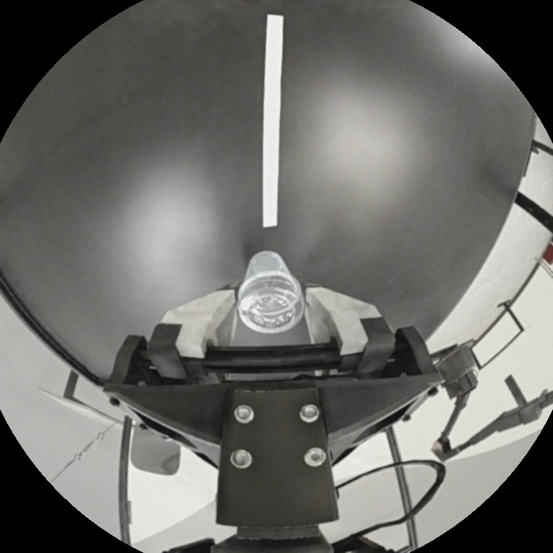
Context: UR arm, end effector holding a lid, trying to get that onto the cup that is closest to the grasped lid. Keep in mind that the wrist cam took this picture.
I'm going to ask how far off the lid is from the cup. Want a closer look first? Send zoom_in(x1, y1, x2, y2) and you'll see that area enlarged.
zoom_in(210, 240, 320, 350)
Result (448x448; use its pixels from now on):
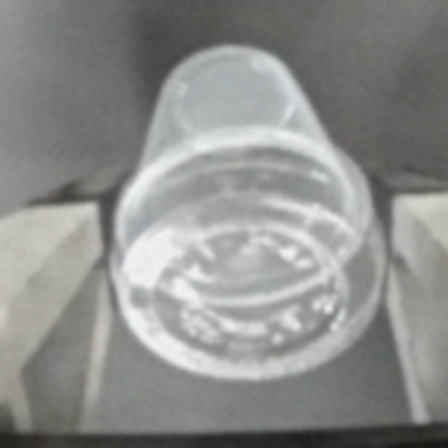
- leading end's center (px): (248, 267)
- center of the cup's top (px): (244, 229)
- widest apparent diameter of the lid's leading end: 276 px
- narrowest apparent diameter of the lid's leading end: 200 px
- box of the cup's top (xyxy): [114, 130, 371, 308]
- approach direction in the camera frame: [-0.11, -0.66, 0.74]
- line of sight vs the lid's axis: 44°
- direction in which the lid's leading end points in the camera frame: [-0.04, -0.58, 0.81]
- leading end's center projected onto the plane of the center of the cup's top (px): (246, 247)

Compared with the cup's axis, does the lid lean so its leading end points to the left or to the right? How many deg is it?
right, 4°

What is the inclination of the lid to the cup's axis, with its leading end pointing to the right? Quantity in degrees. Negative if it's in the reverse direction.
4

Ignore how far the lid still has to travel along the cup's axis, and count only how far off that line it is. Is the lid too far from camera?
Yes

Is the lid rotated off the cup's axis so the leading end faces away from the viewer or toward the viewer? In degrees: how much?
away, 6°

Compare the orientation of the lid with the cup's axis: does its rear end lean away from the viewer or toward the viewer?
toward
